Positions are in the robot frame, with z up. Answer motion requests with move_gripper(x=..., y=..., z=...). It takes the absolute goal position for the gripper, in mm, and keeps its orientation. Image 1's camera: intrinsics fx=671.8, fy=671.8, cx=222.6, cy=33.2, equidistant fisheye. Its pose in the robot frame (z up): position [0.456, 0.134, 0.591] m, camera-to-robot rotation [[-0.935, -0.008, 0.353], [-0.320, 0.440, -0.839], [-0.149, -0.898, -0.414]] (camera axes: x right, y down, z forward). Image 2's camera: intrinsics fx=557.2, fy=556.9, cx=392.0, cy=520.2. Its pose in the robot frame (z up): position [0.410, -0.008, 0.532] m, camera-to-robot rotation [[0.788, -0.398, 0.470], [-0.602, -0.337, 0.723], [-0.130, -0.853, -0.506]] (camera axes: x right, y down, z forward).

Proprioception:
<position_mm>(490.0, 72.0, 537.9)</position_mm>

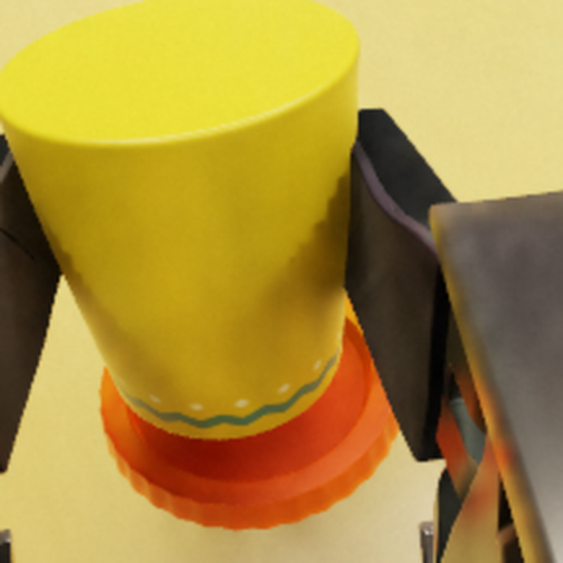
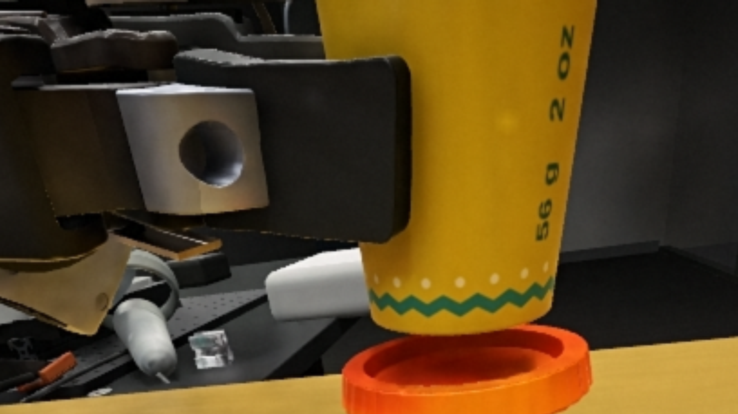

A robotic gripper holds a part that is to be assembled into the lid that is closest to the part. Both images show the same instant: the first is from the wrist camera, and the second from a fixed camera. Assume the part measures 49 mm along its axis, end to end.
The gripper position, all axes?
(490.0, 72.0, 537.9)
